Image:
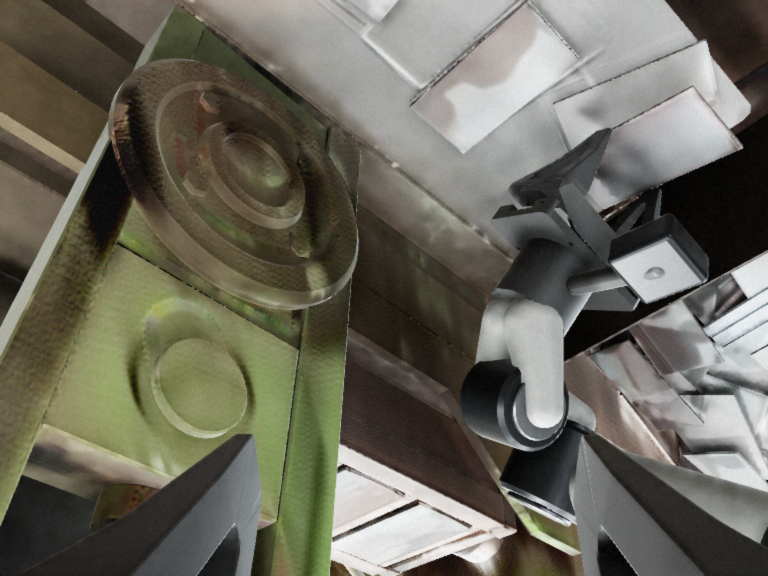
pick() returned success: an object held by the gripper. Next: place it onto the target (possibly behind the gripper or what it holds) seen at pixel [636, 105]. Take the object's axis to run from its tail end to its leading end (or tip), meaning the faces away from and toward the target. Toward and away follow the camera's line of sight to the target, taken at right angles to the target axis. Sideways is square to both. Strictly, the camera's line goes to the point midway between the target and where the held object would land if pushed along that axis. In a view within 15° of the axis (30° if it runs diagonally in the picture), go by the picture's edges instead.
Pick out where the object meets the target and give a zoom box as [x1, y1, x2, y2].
[448, 10, 768, 330]
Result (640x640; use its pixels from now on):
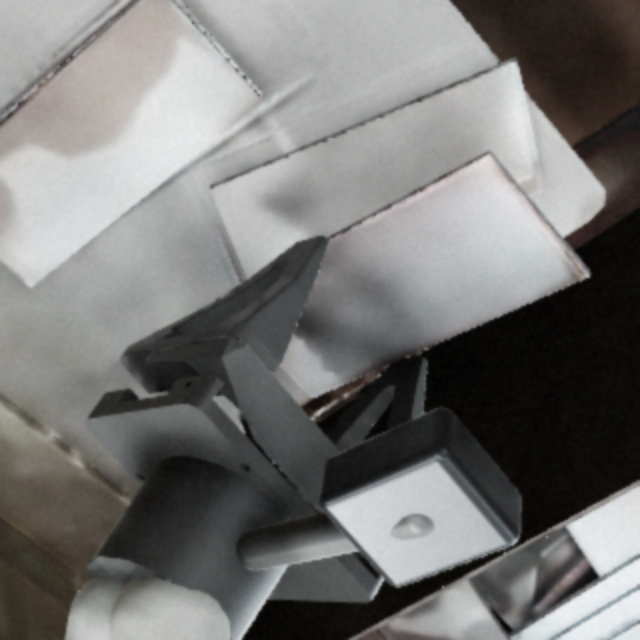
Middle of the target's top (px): (377, 190)
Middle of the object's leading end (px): (392, 284)
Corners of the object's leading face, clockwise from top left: (217, 296), (490, 149), (590, 271), (313, 394)
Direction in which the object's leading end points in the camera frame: [0.34, -0.76, 0.55]
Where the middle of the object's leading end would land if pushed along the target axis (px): (361, 204)
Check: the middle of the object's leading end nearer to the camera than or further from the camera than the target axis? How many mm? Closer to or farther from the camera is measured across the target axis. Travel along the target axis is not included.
3 mm further
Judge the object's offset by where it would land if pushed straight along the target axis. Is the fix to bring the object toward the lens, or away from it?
Toward the lens, 3 mm.
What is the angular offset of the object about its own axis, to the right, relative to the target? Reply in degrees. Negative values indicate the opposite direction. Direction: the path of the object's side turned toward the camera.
-21
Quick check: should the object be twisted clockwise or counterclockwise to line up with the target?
clockwise
